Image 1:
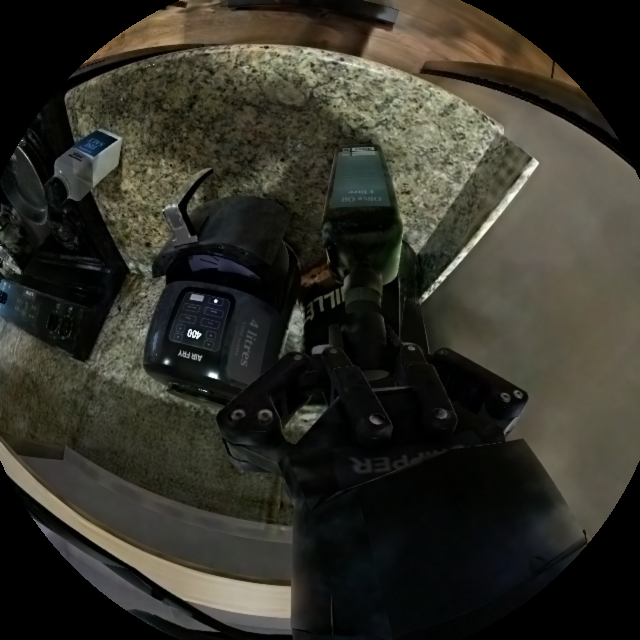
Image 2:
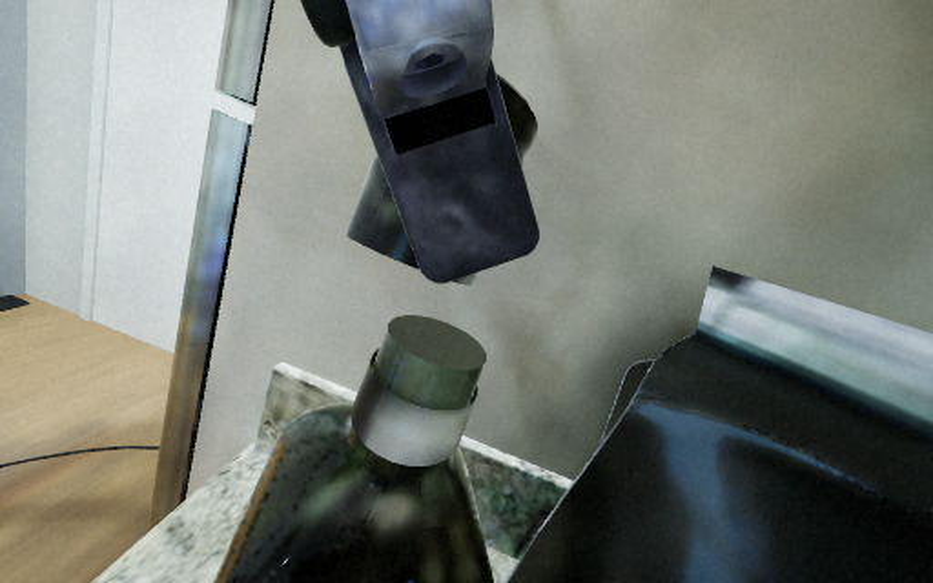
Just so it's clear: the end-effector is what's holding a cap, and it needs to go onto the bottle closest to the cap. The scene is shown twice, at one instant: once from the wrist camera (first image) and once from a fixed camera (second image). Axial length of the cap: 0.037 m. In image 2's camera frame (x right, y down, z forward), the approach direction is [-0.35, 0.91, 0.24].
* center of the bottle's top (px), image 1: [362, 310]
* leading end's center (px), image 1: [361, 322]
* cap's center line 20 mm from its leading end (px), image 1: [363, 349]
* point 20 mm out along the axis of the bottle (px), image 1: [362, 333]
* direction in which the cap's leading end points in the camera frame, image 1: [-0.02, -0.89, 0.46]
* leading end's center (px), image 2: [412, 259]
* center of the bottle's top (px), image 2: [438, 339]
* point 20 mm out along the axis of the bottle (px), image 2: [465, 269]
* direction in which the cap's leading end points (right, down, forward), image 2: [-0.39, 0.92, 0.11]
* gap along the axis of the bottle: 19 mm
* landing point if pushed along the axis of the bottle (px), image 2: [389, 329]
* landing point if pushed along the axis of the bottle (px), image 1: [361, 299]

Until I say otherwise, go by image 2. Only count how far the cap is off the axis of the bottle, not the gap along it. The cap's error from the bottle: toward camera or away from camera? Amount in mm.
Toward camera, 4 mm.

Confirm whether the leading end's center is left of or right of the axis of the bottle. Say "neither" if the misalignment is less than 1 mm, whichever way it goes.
left

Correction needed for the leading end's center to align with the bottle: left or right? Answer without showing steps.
right

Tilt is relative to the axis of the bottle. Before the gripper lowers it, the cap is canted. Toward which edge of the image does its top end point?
Right

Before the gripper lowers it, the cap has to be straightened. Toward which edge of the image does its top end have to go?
Left

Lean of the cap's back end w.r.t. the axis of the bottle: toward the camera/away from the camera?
away

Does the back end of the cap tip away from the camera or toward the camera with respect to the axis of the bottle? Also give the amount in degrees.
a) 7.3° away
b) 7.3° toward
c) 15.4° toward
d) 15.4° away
a

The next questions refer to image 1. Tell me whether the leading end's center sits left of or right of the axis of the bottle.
left

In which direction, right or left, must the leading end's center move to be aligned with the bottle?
right
